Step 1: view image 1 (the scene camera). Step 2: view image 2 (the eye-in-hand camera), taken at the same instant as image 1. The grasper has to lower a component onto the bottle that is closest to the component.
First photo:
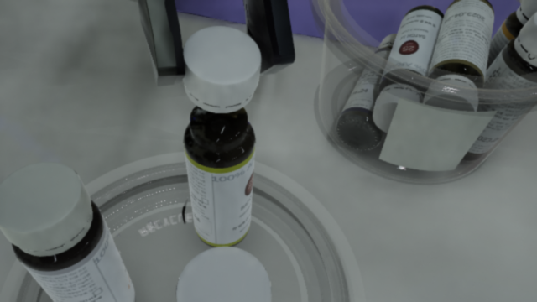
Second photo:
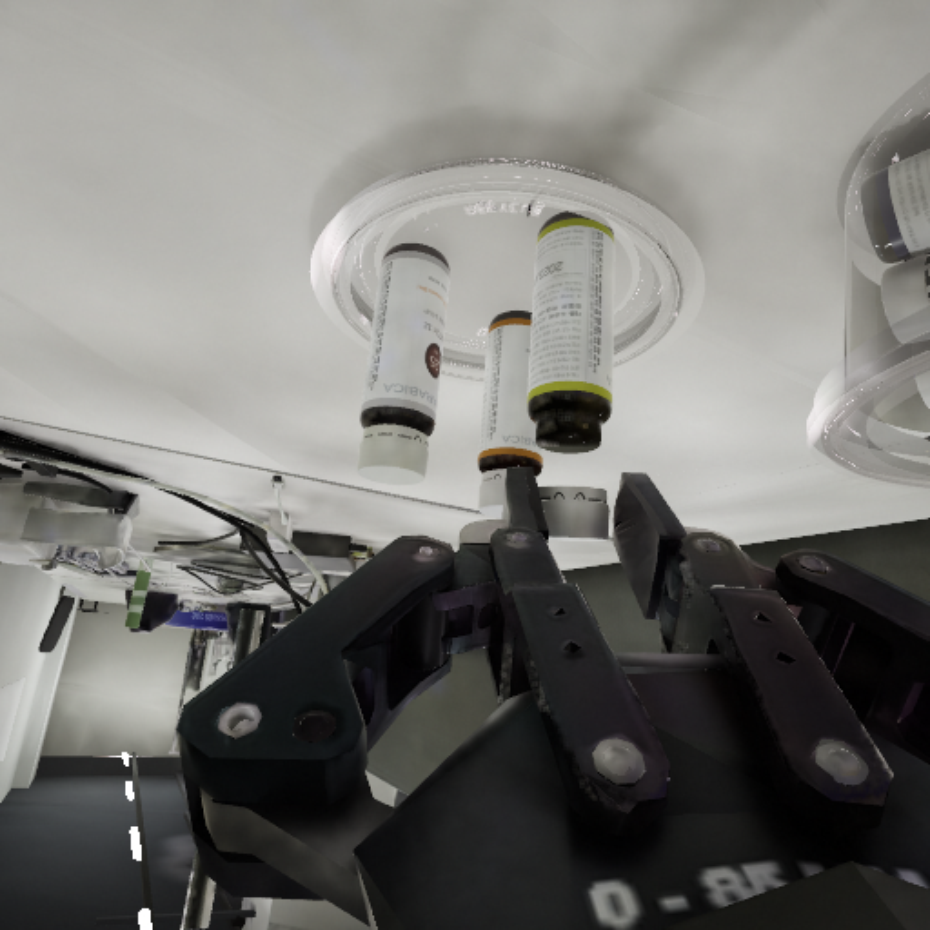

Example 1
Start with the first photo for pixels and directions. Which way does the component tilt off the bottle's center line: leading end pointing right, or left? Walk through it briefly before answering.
Leading end at (219, 85)
10 mm back along its center line: (221, 62)
If it were straight, that would be at (219, 58)
The difference has a component of 2.7 px right
At about 3.63 px/mm, that's 2.7 / 3.63 = 0.7 mm
Its tail end leans asin(0.7 / 10) = 4° that way, so its leading end points left
Final answer: left
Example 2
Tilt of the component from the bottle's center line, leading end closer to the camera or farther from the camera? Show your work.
Leading end at (219, 85)
10 mm back along its center line: (221, 62)
If it were straight, that would be at (219, 58)
The difference has a component of 3.5 px closer to the camera
At about 2.36 px/mm, that's 3.5 / 2.36 = 1.5 mm
Its tail end leans asin(1.5 / 10) = 9° that way, so its leading end points farther from the camera
Final answer: farther
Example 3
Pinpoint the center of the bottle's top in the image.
(219, 117)
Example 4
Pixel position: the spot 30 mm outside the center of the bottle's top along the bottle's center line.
(216, 40)
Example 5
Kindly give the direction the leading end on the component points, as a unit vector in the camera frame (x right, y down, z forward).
[-0.15, 0.50, 0.85]
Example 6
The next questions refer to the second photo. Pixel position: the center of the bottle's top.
(567, 443)
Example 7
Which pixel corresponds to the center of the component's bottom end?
(568, 489)
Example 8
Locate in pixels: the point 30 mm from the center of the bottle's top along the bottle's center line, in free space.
(564, 549)
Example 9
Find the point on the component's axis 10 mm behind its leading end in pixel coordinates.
(568, 526)
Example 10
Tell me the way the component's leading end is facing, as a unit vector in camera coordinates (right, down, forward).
[0.04, -0.99, 0.14]
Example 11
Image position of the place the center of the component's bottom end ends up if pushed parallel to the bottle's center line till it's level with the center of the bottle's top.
(570, 443)
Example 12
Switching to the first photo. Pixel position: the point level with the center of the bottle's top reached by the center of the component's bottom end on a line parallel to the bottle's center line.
(220, 116)
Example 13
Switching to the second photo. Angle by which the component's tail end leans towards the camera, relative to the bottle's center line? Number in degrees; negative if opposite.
-10
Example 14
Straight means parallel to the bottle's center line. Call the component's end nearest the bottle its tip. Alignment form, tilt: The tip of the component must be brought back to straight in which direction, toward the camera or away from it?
The tip must be brought back 10° away from the camera.
